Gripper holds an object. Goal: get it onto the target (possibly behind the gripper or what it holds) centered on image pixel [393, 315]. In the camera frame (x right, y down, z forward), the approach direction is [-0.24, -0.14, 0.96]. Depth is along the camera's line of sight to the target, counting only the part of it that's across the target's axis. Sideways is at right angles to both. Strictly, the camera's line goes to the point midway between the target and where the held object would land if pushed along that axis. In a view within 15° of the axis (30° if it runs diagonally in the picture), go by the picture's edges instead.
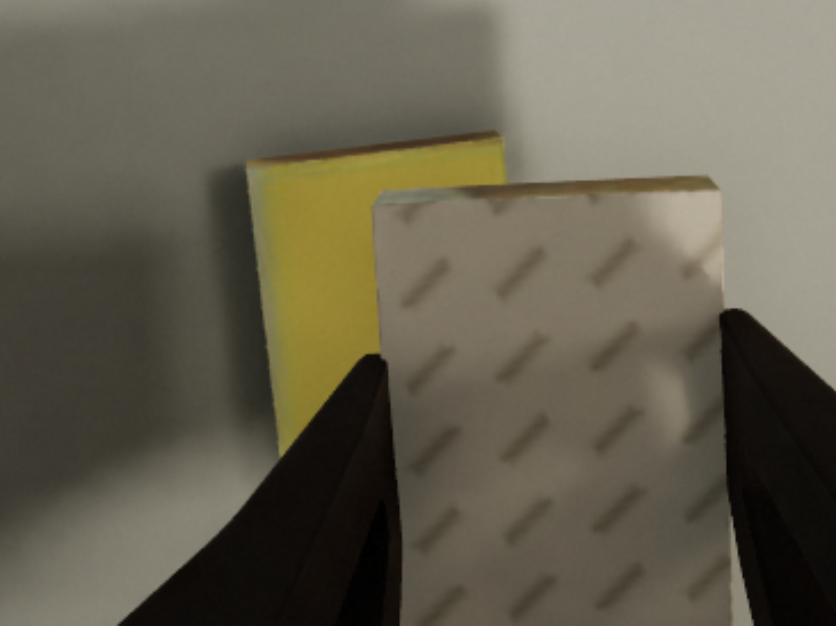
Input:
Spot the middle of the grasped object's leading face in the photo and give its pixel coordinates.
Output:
(554, 399)
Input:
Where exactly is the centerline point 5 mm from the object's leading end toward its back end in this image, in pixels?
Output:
(556, 419)
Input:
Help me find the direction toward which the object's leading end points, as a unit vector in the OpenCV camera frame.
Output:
[0.00, -0.10, 0.99]
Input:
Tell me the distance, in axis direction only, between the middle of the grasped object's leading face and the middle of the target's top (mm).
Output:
43.8 mm
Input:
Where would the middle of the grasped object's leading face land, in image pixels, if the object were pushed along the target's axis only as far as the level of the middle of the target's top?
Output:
(478, 272)
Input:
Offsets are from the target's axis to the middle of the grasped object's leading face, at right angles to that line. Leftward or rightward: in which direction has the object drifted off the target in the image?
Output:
Rightward
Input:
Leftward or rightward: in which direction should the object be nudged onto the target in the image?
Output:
Leftward
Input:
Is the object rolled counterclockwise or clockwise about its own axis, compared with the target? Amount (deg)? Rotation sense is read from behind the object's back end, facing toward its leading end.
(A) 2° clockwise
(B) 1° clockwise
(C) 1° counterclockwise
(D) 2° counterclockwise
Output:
A
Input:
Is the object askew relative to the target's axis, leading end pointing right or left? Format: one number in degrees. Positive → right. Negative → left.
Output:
12
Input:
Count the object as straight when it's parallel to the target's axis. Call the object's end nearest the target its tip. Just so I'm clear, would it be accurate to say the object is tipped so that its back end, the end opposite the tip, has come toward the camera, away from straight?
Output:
Yes
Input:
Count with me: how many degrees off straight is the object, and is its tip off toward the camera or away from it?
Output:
8 degrees, away from the camera.
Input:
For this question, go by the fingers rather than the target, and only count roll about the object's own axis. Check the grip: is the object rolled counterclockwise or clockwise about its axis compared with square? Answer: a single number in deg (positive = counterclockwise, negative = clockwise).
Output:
-1
